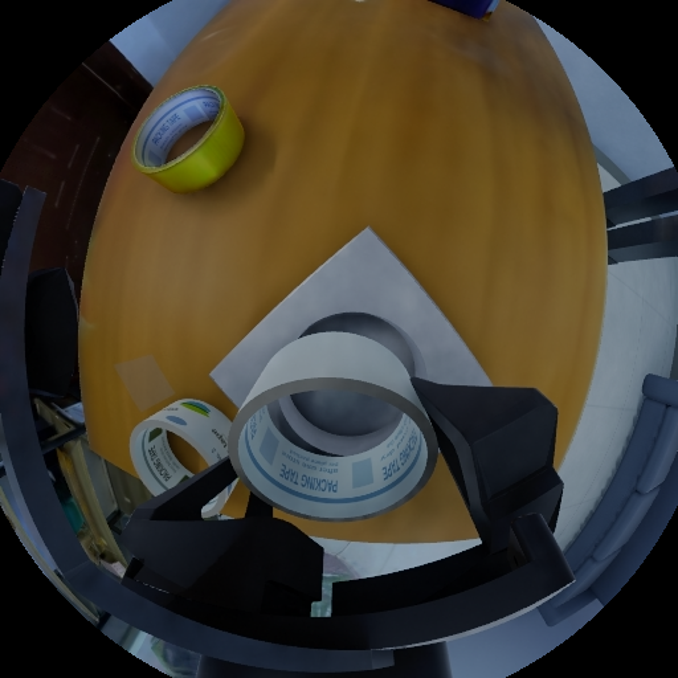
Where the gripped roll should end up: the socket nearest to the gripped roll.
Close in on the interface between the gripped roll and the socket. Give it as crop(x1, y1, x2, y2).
crop(90, 220, 410, 540)
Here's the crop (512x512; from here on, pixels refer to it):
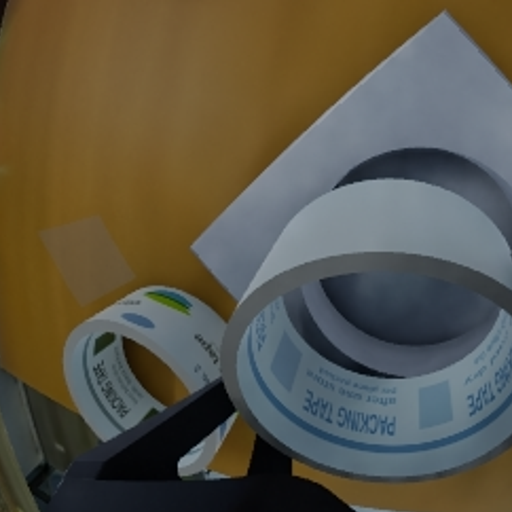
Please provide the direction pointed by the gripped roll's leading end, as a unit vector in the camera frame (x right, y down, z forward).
[0.02, -0.34, 0.94]
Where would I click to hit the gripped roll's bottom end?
(391, 299)
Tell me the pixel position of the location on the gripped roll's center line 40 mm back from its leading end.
(386, 386)
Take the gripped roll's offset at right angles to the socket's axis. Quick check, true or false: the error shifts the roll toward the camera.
False
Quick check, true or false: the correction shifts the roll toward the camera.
True
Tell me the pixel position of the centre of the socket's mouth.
(420, 271)
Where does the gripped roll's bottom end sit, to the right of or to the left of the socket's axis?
Left
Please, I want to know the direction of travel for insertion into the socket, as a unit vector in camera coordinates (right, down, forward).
[0.00, -0.11, 0.99]
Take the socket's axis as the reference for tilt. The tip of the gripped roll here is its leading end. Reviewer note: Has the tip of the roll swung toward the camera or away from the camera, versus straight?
The tip has swung 13° toward the camera.
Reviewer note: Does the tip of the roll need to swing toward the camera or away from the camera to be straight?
The tip needs to swing 13° away from the camera.
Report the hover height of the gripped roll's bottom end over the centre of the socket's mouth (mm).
12.1 mm
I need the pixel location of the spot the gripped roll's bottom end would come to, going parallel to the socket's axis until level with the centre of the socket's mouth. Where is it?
(392, 287)
